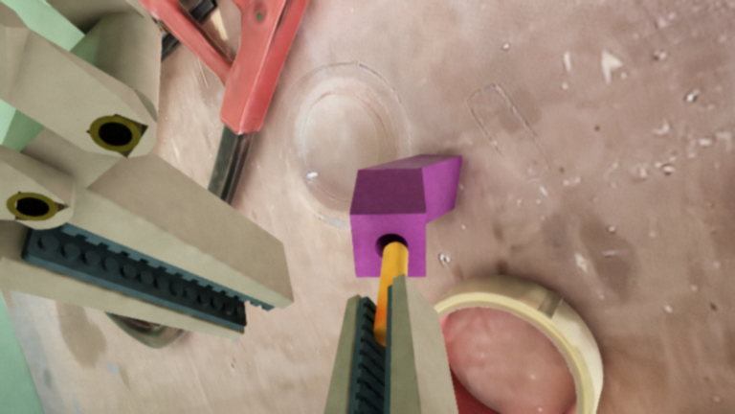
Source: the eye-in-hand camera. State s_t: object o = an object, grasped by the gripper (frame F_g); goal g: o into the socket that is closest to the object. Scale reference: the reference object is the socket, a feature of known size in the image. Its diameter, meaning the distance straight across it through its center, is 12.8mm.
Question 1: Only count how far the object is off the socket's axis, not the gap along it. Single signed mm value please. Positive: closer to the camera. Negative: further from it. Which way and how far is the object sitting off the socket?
3.0
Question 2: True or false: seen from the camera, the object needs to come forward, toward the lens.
False
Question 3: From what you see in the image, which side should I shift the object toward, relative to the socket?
The left
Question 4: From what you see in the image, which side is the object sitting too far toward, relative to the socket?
The right
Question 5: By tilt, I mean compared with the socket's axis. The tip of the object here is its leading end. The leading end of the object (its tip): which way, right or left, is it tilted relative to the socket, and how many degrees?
Right, 2°
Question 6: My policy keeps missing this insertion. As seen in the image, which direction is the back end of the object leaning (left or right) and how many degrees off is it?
Left, 2 degrees
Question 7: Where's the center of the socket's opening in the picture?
(391, 247)
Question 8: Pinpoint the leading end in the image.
(396, 248)
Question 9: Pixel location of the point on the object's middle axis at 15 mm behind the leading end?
(394, 273)
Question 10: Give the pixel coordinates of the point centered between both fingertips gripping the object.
(393, 314)
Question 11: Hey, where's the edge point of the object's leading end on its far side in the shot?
(395, 257)
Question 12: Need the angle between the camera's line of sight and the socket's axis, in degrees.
36 deg
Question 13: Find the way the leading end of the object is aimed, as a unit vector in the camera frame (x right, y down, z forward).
[0.11, -0.49, 0.86]
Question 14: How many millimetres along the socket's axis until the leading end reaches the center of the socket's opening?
4.9 mm
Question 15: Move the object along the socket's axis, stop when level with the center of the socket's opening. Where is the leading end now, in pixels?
(396, 241)
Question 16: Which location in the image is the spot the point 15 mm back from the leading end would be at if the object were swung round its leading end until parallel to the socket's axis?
(395, 274)
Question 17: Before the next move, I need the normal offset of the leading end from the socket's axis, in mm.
3.5 mm
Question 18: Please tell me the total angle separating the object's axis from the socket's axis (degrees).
3 deg
